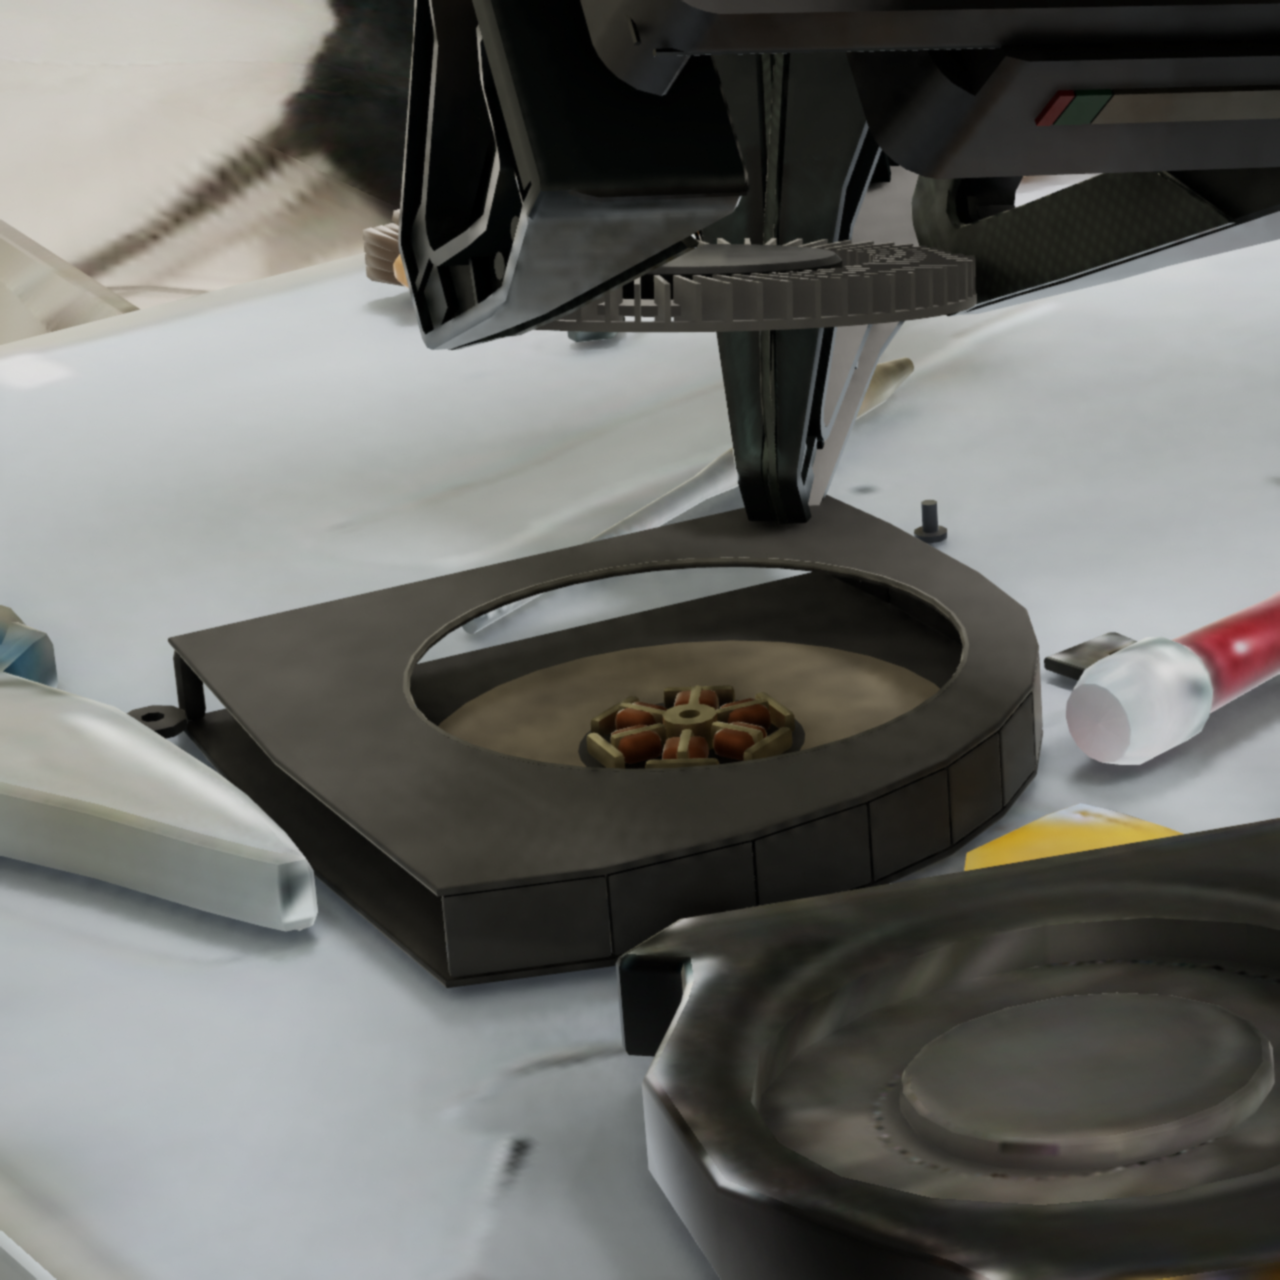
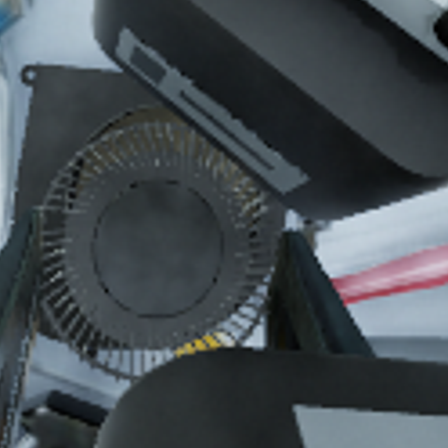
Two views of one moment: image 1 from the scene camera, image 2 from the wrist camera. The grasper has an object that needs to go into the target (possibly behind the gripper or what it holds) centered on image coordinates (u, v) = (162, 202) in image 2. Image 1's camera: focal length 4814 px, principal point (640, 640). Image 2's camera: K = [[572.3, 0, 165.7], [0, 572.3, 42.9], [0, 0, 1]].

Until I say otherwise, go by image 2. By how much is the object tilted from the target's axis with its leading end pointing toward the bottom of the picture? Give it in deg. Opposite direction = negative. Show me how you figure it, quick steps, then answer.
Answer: Leading end at (157, 245)
10 mm back along its center line: (159, 248)
If it were straight, that would be at (152, 256)
The difference has a component of 7.4 px toward the top of the picture
At about 4.59 px/mm, that's 7.4 / 4.59 = 1.6 mm
Its back end leans asin(1.6 / 10) = 9° that way, so its leading end points toward the bottom of the picture
Final answer: +9
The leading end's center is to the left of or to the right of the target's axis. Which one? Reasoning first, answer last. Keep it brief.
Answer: Leading end at (157, 245), target at (162, 202)
Gap along the axis ≈ 40.9 mm
Pushed straight in, it lands at (170, 213)
Its miss has a component of 8.2 px to the right
Scale that way ≈ 3.18 px/mm
Offset = 8.2 / 3.18 = 2.6 mm
Final answer: right
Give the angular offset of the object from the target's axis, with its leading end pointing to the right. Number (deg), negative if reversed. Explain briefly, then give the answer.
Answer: Leading end at (157, 245)
10 mm back along its center line: (159, 248)
If it were straight, that would be at (152, 256)
The difference has a component of 7.0 px to the right
At about 4.42 px/mm, that's 7.0 / 4.42 = 1.6 mm
Its back end leans asin(1.6 / 10) = 9° that way, so its leading end points to the left
Final answer: -9
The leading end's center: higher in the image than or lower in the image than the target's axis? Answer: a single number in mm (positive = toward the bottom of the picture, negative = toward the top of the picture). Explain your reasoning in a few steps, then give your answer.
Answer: Leading end at (157, 245), target at (162, 202)
Gap along the axis ≈ 40.9 mm
Pushed straight in, it lands at (170, 213)
Its miss has a component of 10.8 px toward the bottom of the picture
Scale that way ≈ 3.27 px/mm
Offset = 10.8 / 3.27 = 3.3 mm
Final answer: +3.3
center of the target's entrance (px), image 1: (685, 660)
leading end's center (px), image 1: (695, 305)
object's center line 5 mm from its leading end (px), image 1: (695, 257)
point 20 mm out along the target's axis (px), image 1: (672, 488)
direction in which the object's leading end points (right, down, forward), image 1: [0.01, 0.99, 0.16]
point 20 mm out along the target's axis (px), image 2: (155, 214)
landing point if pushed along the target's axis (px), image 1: (721, 663)
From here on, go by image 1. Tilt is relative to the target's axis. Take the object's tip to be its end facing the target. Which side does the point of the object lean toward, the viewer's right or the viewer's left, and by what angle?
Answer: The viewer's left, 3°
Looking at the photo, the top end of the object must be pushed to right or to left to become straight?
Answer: left
